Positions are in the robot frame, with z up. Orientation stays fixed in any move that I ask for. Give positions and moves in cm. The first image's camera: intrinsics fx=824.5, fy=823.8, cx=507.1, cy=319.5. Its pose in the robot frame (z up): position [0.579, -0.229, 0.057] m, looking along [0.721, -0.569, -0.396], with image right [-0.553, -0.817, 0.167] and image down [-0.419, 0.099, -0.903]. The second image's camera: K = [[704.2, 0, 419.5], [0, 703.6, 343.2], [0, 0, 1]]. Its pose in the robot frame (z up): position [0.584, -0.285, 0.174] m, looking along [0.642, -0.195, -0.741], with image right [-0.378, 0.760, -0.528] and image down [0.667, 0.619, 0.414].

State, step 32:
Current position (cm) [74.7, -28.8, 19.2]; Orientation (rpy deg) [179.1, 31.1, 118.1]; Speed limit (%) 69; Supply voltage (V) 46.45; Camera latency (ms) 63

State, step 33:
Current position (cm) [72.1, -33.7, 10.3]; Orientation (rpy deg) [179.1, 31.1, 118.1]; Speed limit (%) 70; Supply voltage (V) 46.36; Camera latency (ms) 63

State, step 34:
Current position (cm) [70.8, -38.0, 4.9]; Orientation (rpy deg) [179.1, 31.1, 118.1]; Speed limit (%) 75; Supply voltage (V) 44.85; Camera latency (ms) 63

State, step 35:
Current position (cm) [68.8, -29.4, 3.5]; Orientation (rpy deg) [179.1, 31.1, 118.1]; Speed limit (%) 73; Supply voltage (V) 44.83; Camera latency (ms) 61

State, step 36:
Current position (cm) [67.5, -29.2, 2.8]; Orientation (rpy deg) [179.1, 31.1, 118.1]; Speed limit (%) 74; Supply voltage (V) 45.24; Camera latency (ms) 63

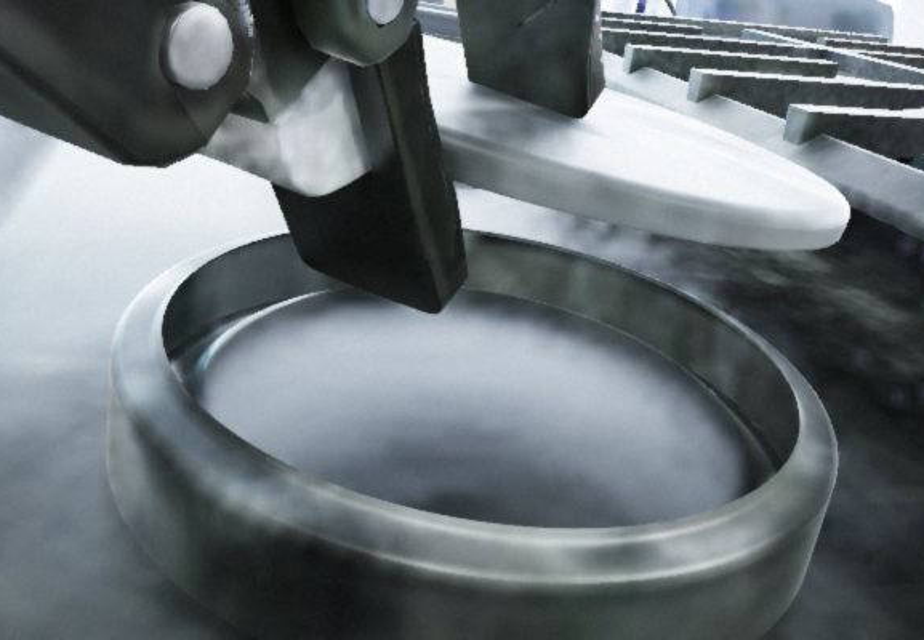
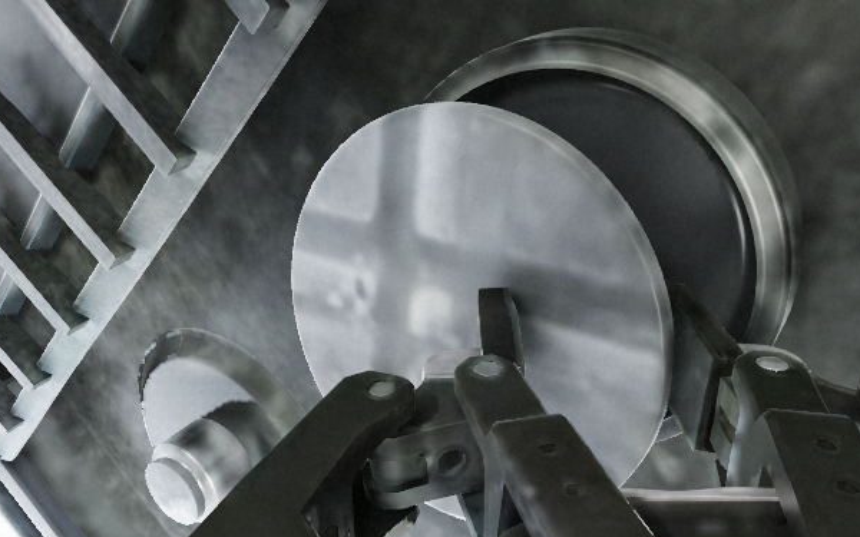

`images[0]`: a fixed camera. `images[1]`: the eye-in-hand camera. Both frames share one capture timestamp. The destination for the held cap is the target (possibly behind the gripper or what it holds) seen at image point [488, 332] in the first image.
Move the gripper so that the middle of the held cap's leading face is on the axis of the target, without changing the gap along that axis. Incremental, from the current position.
[-0.9, 0.6, 0.0]
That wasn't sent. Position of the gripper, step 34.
[70.8, -38.0, 4.9]
